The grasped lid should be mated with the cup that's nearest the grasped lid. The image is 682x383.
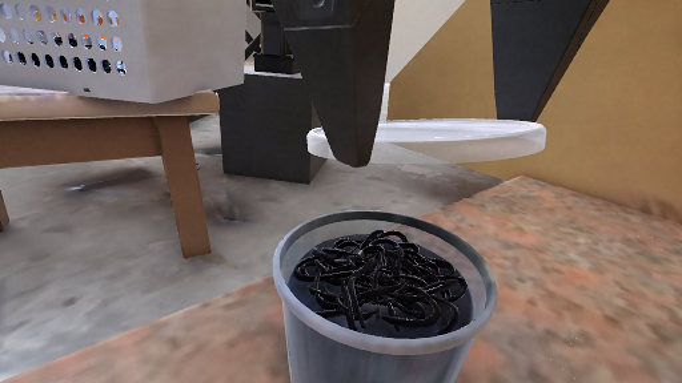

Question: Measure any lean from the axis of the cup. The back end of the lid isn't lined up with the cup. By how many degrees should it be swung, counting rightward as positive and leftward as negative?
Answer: +8°
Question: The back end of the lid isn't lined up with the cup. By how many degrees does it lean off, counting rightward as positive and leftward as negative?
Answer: -8°
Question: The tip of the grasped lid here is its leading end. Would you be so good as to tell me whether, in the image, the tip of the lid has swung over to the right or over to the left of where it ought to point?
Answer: It has swung 8° over to the right.
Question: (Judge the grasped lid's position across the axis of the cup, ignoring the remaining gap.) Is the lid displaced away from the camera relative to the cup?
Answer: Yes
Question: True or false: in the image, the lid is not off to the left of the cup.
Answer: True
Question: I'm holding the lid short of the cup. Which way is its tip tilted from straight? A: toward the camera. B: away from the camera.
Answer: A
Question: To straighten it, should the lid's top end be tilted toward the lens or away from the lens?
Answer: Toward the lens, 7 degrees.
